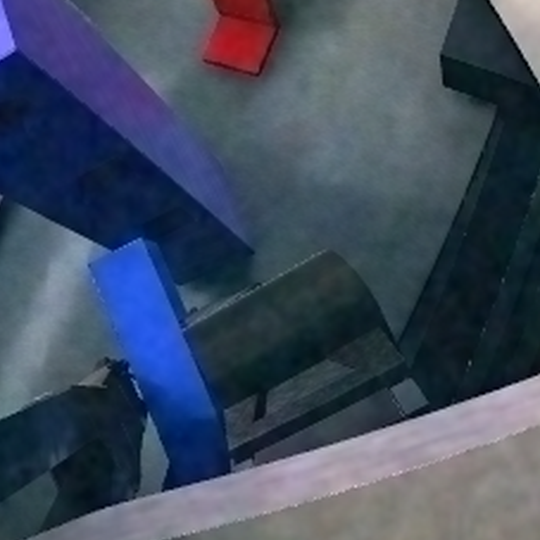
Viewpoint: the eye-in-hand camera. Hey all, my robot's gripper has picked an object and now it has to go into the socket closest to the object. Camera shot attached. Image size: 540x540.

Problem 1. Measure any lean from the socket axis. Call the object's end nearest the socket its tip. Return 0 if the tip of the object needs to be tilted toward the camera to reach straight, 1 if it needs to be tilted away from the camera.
1

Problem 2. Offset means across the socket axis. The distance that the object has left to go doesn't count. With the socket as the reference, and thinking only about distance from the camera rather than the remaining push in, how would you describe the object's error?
Closer to the camera than the target

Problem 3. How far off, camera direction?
10.4 mm too close to the camera.

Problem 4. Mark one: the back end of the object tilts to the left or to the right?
right

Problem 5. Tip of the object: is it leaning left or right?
Left.

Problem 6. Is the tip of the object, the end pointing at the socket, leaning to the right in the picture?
No
